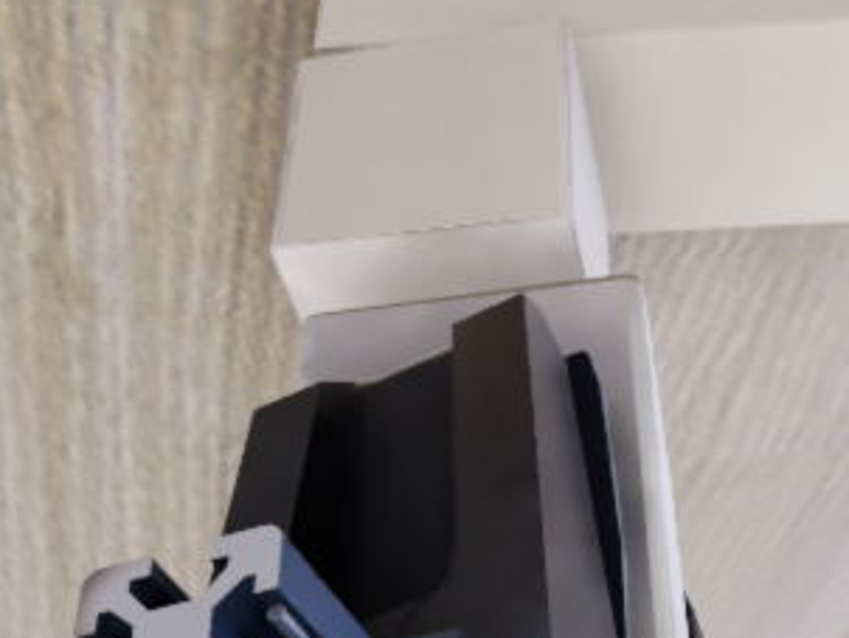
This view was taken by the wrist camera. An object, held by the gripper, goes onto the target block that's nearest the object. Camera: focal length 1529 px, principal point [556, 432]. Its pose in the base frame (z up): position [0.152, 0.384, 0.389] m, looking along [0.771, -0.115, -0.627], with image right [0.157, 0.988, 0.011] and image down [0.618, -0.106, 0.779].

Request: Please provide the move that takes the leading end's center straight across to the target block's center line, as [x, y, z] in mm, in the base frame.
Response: [2.9, -5.1, 0.0]
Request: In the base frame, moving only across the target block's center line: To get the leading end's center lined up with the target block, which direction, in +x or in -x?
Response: +x
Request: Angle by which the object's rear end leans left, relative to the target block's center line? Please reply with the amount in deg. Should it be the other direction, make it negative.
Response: -1.2
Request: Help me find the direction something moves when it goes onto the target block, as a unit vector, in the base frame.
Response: [0.00, 0.00, -1.00]
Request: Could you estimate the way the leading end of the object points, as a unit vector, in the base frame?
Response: [0.02, -0.03, -1.00]
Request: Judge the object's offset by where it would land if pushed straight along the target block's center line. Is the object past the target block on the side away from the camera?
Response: No
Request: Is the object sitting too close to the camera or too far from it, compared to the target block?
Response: Too close
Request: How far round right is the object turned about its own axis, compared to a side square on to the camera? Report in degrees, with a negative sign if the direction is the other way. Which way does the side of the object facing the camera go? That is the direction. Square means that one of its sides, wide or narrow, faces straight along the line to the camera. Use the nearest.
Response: -9.7
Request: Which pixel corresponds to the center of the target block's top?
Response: [452, 338]
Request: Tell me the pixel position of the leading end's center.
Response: [495, 403]
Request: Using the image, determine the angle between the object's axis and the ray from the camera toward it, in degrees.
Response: 48.8°
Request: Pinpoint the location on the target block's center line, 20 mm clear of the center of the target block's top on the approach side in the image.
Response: [445, 500]
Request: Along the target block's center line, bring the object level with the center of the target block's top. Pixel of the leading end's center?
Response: [497, 312]
